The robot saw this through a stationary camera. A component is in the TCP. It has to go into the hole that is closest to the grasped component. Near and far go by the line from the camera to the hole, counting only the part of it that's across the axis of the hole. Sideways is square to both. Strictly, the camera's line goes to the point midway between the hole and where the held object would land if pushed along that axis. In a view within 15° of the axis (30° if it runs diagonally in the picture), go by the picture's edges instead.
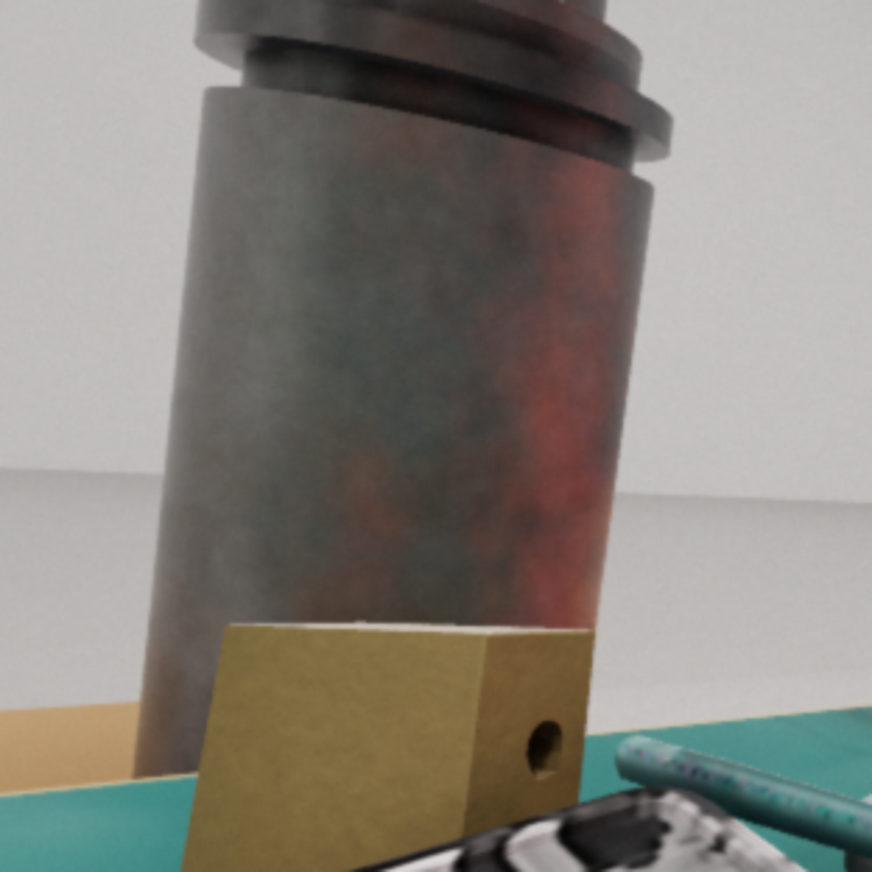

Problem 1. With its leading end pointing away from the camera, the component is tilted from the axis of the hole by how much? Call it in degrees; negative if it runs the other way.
-12
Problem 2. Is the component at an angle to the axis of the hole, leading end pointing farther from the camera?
no
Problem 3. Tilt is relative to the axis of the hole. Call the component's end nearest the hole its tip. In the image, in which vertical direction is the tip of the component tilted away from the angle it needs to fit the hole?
Up
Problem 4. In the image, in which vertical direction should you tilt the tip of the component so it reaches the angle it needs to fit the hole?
Down
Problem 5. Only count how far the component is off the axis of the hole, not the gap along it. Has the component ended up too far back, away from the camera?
Yes
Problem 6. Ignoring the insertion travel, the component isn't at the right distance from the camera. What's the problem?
It's too far from the camera.
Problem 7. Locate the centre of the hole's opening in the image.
[545, 749]
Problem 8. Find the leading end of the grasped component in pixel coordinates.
[621, 754]
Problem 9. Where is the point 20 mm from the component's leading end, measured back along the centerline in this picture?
[739, 790]
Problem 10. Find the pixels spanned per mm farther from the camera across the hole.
4.4
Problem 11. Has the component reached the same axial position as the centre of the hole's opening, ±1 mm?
no
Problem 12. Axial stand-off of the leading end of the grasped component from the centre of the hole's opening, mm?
10 mm
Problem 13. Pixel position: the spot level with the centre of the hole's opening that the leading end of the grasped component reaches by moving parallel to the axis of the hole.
[566, 750]
